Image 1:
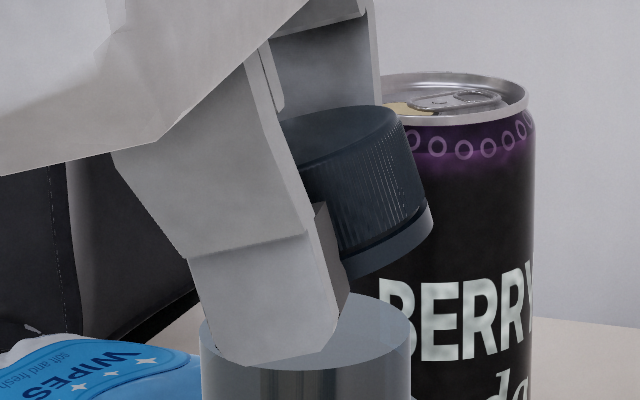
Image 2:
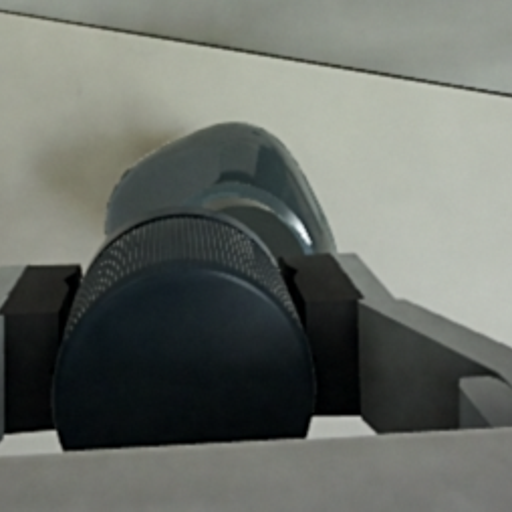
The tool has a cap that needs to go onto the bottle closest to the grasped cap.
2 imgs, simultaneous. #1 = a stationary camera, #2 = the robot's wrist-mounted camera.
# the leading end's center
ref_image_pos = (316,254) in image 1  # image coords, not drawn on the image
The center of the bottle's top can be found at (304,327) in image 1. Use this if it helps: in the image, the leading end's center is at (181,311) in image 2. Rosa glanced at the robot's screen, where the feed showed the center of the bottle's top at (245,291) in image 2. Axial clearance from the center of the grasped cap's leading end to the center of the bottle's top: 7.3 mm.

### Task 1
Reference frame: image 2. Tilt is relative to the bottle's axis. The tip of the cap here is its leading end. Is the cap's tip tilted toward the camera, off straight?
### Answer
Yes.
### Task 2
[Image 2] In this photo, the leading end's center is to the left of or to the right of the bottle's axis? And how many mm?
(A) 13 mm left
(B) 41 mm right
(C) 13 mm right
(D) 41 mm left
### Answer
A
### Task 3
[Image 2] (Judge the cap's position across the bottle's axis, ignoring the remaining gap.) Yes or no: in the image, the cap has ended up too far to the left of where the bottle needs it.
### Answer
Yes
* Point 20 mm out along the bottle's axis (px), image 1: (301,203)
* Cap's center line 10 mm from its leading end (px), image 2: (183,352)
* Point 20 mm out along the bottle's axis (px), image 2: (265,333)
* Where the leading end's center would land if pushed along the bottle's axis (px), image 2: (181,297)
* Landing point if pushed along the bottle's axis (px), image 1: (317,296)
